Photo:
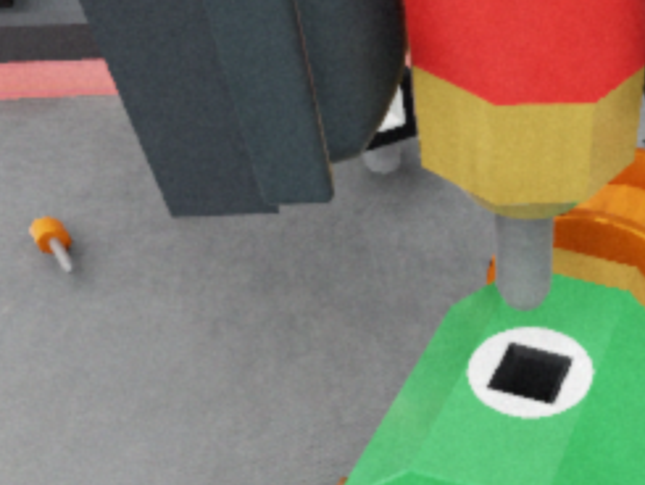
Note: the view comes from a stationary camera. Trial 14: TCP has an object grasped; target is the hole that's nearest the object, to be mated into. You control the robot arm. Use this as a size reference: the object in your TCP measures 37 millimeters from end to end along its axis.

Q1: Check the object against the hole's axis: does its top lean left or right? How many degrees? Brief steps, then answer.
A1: Lower end at (523, 299)
20 mm back along its center line: (525, 103)
If it were straight, that would be at (518, 99)
The difference has a component of 6.4 px right
At about 13.51 px/mm, that's 6.4 / 13.51 = 0.5 mm
Its top leans asin(0.5 / 20) = 1° that way, so its lower end points left
Answer: Right, 1 degree
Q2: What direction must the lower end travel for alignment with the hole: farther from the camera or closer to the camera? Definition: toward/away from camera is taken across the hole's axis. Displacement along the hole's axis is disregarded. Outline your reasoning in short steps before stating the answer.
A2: Lower end at (523, 299), hole at (530, 370)
Gap along the axis ≈ 12.5 mm
Pushed straight in, it lands at (525, 389)
Its miss has a component of 19.1 px closer to the camera
Scale that way ≈ 7.03 px/mm
Offset = 19.1 / 7.03 = 2.7 mm
Answer: Farther
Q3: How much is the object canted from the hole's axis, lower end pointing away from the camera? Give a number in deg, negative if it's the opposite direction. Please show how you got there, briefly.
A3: Lower end at (523, 299)
20 mm back along its center line: (525, 103)
If it were straight, that would be at (518, 99)
The difference has a component of 3.8 px closer to the camera
At about 7.22 px/mm, that's 3.8 / 7.22 = 0.5 mm
Its top leans asin(0.5 / 20) = 1° that way, so its lower end points farther from the camera
Answer: 1
